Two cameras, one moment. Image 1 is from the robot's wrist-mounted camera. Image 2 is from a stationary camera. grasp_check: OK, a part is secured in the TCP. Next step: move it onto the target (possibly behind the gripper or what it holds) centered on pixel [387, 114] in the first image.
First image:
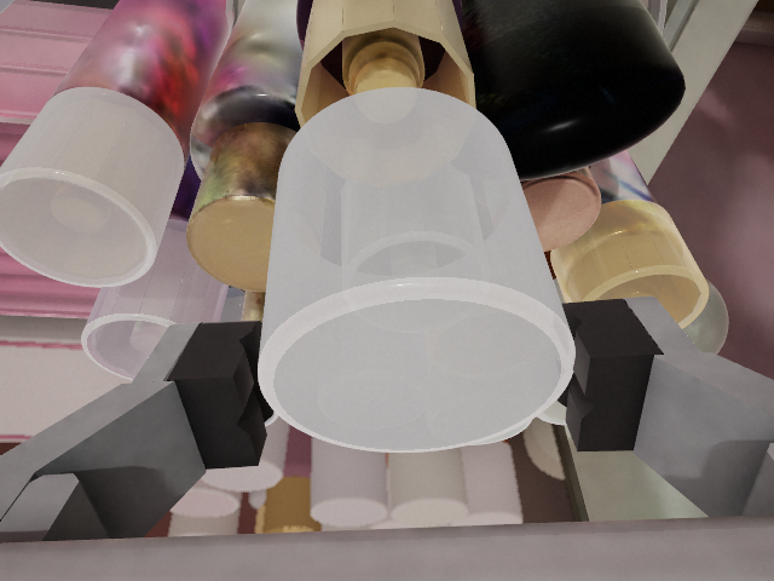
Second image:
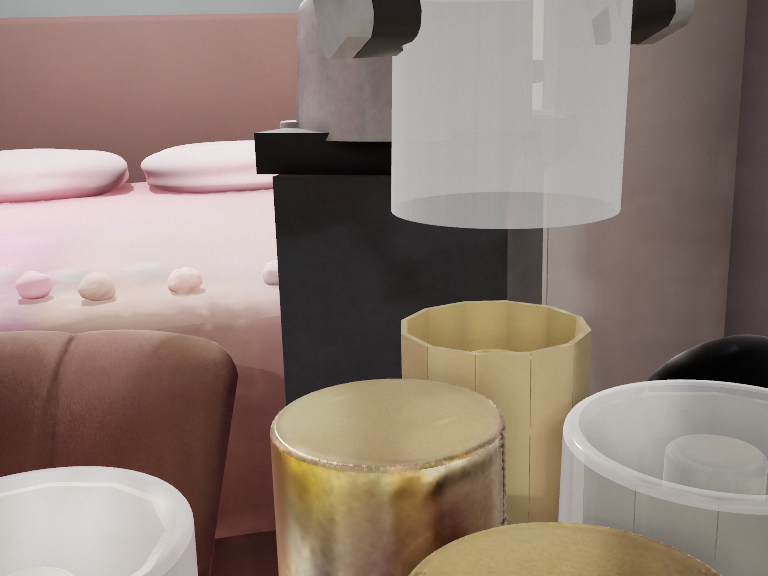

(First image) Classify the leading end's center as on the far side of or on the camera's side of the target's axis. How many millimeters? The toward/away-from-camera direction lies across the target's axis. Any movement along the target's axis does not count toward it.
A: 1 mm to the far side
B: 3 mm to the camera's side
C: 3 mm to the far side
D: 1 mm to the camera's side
C
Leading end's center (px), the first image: (396, 196)
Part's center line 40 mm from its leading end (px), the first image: (410, 357)
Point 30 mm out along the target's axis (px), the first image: (392, 194)
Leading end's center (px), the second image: (503, 209)
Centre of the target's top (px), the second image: (493, 324)
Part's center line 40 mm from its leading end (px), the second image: (507, 15)
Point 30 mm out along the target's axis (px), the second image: (493, 192)
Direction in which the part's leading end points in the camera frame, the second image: [0.02, 0.97, 0.25]
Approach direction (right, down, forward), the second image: [0.03, 0.97, 0.24]
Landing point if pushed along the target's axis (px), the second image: (503, 327)
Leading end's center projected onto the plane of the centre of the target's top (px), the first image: (391, 125)
